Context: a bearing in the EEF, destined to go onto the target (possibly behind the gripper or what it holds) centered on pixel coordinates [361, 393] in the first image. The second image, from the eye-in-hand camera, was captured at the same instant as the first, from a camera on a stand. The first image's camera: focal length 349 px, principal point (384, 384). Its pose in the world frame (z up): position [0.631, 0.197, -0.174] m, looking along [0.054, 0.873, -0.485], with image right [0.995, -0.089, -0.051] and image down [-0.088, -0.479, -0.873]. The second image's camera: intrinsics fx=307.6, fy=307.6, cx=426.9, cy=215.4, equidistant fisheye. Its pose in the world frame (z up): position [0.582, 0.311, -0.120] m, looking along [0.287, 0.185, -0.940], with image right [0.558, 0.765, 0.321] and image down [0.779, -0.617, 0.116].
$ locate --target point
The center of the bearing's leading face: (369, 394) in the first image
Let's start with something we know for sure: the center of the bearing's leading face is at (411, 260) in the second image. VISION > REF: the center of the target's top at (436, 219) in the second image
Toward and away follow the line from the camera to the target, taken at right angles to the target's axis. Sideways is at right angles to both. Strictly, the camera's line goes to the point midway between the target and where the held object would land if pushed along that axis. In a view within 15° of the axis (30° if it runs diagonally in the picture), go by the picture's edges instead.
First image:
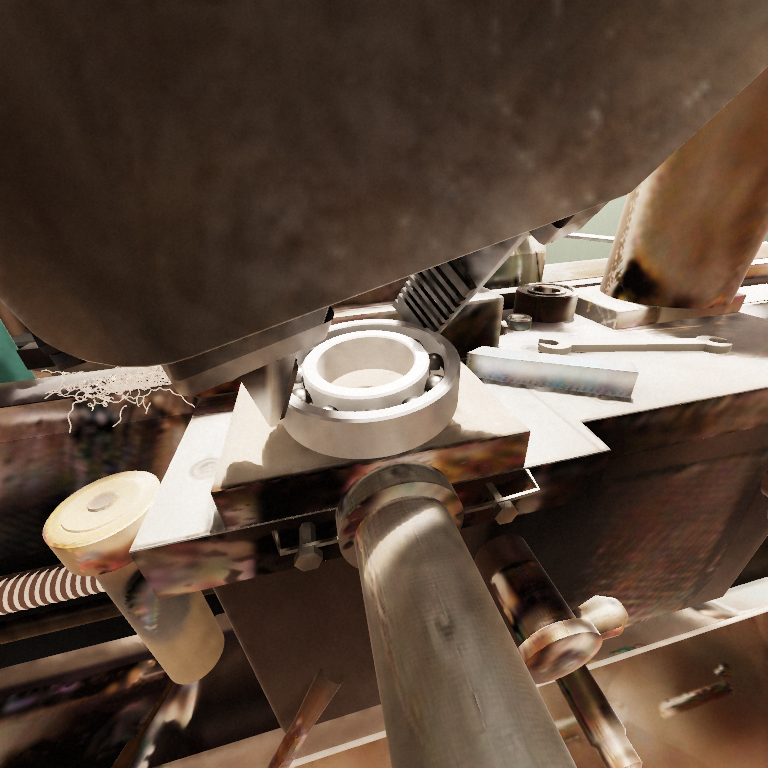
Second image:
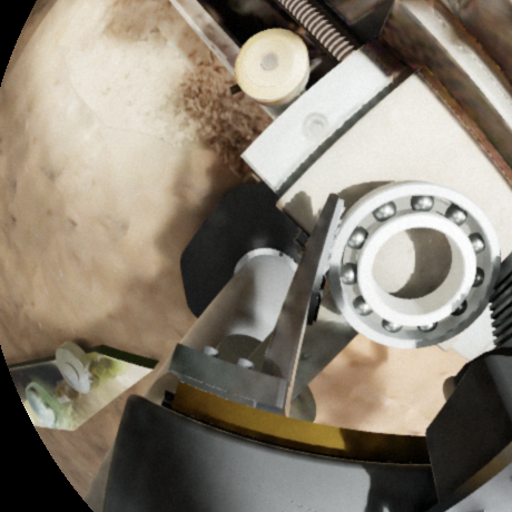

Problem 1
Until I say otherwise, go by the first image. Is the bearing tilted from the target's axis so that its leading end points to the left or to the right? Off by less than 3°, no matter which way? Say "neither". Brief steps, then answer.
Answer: Leading end at (369, 394)
10 mm back along its center line: (366, 374)
If it were straight, that would be at (367, 372)
The difference has a component of 0.4 px to the left
At about 2.58 px/mm, that's 0.4 / 2.58 = 0.2 mm
Its back end leans asin(0.2 / 10) = 1° that way, so its leading end points to the right
So: neither
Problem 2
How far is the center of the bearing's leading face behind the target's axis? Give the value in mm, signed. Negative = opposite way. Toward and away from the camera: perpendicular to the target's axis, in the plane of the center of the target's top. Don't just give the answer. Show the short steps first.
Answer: The first image: leading end at (369, 394), target at (361, 393)
The second image: leading end at (411, 260), target at (436, 219)
Let g be the gap along the axis, d the offset away from the first image's camera, and s the offset to the right in the first image
s ≈ 3.2 mm
In the first image it looks -0.7 mm out along the axis: 0.86 g + 0.5 d - 0.01 s = -0.7
In the second image it looks 20.8 mm across the axis (down is positive): -0.84 d + 0.54 s = 20.8
Solving: g = 12.4 mm, d = -22.7 mm
So: -22.7
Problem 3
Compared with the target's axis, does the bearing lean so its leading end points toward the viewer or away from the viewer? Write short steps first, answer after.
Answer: Leading end at (369, 394)
10 mm back along its center line: (366, 374)
If it were straight, that would be at (367, 372)
The difference has a component of 1.3 px toward the viewer
At about 1.17 px/mm, that's 1.3 / 1.17 = 1.1 mm
Its back end leans asin(1.1 / 10) = 6° that way, so its leading end points away from the viewer
So: away
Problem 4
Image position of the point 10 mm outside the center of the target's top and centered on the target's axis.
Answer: (359, 375)
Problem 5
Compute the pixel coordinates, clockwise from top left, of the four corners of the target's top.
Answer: (243, 368), (442, 341), (533, 430), (207, 493)
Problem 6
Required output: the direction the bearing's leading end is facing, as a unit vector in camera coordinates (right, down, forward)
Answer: [0.06, 0.81, 0.58]
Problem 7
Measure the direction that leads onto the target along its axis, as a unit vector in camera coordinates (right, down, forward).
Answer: [0.05, 0.87, 0.48]
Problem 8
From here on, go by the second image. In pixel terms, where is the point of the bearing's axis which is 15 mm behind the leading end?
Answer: (418, 272)
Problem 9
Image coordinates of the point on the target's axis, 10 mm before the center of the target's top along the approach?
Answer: (444, 221)
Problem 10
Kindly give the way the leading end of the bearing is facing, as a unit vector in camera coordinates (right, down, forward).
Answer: [-0.23, -0.17, 0.96]
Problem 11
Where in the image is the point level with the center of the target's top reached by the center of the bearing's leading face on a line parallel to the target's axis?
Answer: (404, 254)
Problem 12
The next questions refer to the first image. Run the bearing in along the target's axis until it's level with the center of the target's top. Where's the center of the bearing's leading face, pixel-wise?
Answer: (371, 420)
